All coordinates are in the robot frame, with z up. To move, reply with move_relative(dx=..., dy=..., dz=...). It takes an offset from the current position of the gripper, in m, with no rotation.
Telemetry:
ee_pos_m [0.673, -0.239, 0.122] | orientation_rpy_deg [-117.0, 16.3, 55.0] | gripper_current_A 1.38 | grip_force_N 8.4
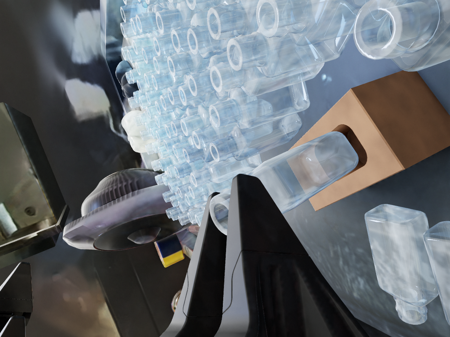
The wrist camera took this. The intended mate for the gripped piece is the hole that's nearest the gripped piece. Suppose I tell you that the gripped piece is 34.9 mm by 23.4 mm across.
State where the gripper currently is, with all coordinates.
[0.673, -0.239, 0.122]

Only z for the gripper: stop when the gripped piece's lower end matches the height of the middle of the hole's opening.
move_relative(dx=0.000, dy=0.000, dz=-0.007)

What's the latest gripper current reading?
1.38 A
